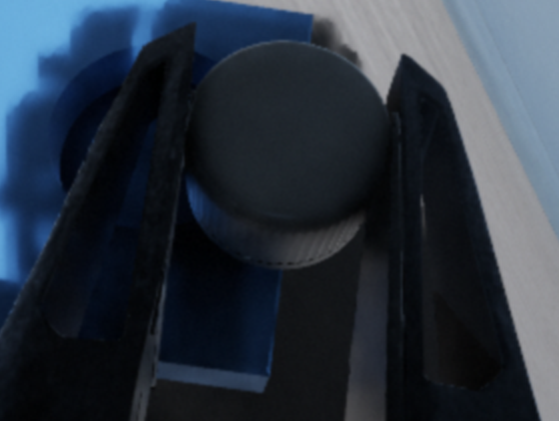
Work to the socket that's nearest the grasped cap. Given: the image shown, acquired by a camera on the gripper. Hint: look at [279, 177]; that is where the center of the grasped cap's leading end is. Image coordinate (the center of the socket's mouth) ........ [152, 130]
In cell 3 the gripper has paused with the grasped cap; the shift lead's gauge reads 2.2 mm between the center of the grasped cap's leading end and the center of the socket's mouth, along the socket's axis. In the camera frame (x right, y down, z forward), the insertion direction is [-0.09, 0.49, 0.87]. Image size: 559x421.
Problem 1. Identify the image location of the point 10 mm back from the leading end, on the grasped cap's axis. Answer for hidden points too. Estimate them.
[284, 152]

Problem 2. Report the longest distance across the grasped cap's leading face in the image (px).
184 px

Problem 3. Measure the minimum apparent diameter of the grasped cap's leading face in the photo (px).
171 px

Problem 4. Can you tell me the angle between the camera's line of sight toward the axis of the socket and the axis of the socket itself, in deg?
27°

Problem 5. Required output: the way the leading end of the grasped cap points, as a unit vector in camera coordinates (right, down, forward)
[-0.08, 0.48, 0.88]

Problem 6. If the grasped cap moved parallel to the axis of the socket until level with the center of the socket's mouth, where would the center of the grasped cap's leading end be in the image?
[278, 183]

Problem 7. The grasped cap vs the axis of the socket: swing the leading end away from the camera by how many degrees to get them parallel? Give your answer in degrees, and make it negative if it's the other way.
-1

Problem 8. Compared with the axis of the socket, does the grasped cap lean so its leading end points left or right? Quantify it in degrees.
right, 1°

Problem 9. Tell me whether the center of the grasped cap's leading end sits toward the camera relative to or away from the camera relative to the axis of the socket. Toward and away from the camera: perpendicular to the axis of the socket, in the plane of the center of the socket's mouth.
toward

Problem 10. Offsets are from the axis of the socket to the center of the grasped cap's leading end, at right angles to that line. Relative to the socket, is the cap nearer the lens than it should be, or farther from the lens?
Nearer

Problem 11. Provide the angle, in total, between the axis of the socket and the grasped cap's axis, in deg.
1°
